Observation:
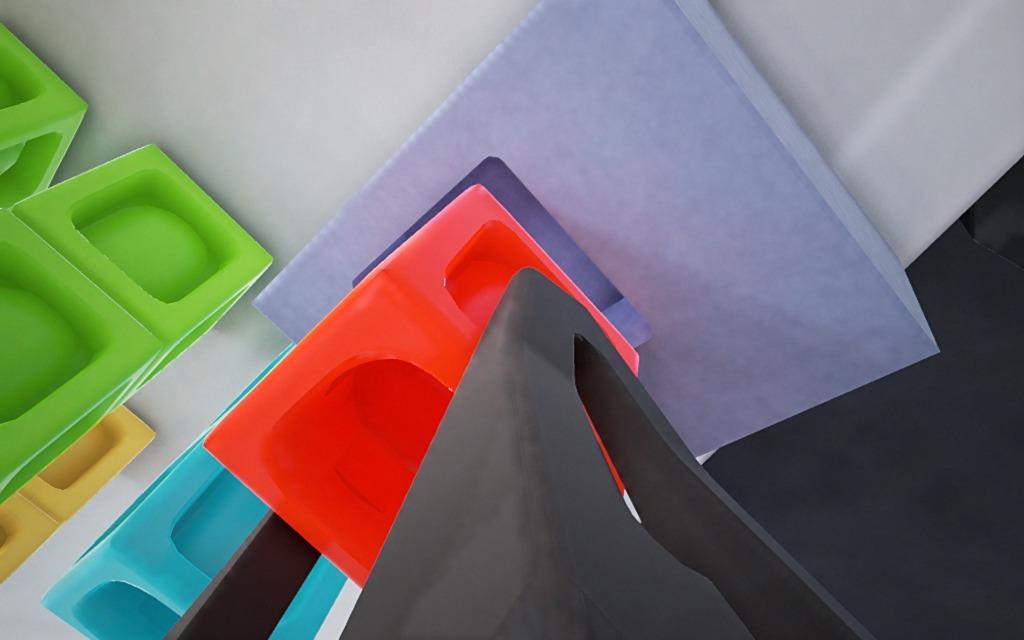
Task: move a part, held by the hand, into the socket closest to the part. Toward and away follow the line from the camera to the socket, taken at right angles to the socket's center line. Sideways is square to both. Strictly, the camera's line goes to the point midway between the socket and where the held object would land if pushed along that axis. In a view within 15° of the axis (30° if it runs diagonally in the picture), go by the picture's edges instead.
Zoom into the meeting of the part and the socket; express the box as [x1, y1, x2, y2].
[140, 10, 760, 630]
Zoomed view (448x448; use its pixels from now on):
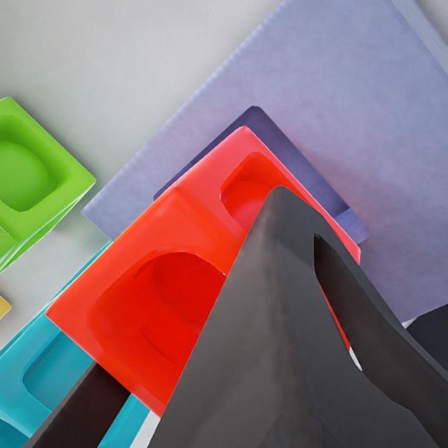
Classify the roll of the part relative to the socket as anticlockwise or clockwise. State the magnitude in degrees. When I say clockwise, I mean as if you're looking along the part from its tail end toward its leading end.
2° anticlockwise
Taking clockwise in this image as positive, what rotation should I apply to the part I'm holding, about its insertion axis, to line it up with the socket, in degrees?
+2°
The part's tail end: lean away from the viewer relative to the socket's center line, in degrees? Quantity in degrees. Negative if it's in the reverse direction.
-8
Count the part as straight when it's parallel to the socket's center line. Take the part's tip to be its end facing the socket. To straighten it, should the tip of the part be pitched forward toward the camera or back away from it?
The tip should be pitched forward toward the camera.
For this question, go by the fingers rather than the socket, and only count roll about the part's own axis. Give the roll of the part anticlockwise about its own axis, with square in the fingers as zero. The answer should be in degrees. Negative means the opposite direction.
0
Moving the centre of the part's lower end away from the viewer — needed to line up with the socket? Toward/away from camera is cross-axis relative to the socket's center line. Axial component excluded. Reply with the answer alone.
No
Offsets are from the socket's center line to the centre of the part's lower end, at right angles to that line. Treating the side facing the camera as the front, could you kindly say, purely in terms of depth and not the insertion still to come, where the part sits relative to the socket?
Behind it
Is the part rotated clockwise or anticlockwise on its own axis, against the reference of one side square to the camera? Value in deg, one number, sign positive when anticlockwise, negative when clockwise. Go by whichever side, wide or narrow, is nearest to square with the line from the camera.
-17
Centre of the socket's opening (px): (256, 215)
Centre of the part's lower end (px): (246, 236)
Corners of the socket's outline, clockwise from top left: (150, 198), (255, 101), (374, 234), (256, 302)
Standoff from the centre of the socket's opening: 7.1 mm
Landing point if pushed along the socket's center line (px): (254, 222)
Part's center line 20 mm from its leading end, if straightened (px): (220, 283)
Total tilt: 8°
